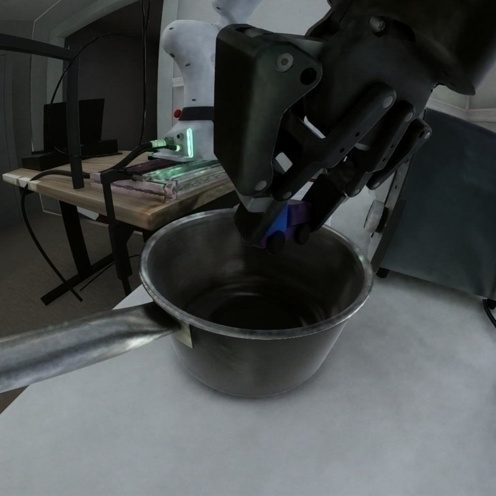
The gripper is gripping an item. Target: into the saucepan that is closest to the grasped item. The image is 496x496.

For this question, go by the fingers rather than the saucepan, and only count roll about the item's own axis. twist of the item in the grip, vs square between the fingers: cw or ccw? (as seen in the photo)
ccw

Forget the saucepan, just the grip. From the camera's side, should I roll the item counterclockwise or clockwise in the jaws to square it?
clockwise

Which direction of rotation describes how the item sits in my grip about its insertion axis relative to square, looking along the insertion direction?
Counterclockwise

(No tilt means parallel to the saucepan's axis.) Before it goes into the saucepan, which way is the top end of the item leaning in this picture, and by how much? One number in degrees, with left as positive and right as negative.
3°

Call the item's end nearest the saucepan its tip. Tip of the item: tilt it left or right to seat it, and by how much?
Left by 3°

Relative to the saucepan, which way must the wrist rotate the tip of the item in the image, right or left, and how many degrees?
Left, 3 degrees

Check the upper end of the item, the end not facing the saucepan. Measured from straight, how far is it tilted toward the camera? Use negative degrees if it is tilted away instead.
-9°

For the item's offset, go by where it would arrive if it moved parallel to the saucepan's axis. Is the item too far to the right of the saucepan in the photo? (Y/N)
Y

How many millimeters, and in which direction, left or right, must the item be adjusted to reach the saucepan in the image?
11.6 mm, left
